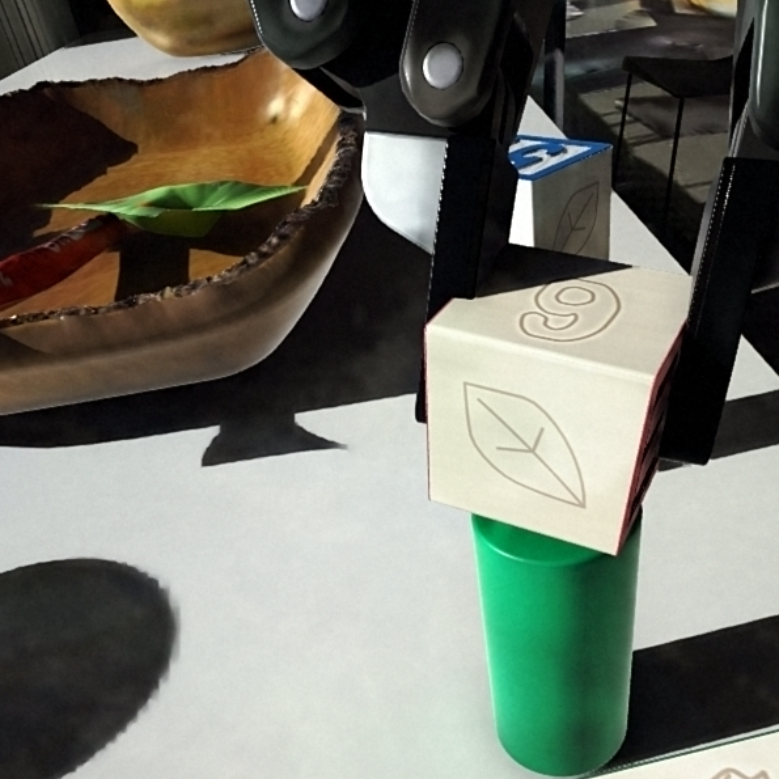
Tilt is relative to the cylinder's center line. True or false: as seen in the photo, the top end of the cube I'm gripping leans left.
False

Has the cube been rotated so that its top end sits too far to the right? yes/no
yes

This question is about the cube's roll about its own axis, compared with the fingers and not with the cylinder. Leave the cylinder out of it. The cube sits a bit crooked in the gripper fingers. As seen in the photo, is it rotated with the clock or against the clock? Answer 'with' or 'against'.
with

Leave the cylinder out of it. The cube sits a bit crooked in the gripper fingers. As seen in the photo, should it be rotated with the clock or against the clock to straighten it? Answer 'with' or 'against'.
against

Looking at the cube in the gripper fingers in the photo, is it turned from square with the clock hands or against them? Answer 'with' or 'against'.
with

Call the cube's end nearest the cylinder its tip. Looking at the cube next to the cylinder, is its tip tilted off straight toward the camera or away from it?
Its tip is tilted off away from the camera.
